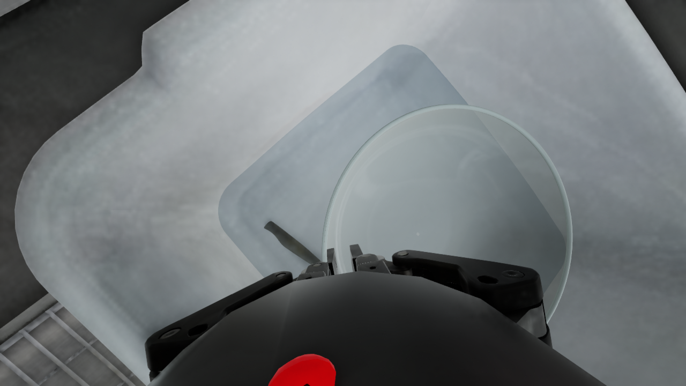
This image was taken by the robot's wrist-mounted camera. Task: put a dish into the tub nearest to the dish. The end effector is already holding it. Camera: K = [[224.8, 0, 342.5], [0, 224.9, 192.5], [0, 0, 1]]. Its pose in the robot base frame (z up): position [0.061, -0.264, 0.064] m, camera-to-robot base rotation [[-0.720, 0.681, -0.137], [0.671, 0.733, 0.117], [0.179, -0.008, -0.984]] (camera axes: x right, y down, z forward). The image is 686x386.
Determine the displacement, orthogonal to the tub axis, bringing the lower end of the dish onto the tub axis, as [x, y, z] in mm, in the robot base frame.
[-5.1, 15.7, 0.0]
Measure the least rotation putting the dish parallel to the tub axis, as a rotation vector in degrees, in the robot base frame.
[1, 0, 0]
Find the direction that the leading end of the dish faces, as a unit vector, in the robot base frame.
[-0.01, -0.02, -1.00]
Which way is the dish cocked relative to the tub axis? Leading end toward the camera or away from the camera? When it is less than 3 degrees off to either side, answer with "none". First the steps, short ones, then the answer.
If it were straight, the dish would be seen about 29° from end-on
It's seen about 29° from end-on
Its back end leans 29 - 29 = 0°
Final answer: none
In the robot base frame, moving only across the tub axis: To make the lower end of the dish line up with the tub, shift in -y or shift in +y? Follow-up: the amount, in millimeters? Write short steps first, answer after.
Move down in the image ≈ 3.2 mm, along [0.87, 0.49, 0.00]
Move away from the camera ≈ 16.2 mm, along [-0.49, 0.87, 0.00]
y: 3.2 × 0.49 + 16.2 × 0.87 = 15.7 mm
Final answer: +y, 15.7 mm
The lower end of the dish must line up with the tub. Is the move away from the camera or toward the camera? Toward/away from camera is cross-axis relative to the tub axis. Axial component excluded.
away
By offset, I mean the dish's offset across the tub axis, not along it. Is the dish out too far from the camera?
No
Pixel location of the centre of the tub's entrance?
(424, 235)
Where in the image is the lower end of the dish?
(412, 228)
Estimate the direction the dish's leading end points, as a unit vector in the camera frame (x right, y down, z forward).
[-0.19, -0.01, 0.98]
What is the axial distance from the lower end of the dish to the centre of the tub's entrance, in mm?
3.3 mm
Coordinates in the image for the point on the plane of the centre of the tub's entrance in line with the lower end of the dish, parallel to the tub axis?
(410, 227)
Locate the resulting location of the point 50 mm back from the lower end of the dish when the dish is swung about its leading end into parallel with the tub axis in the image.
(445, 238)
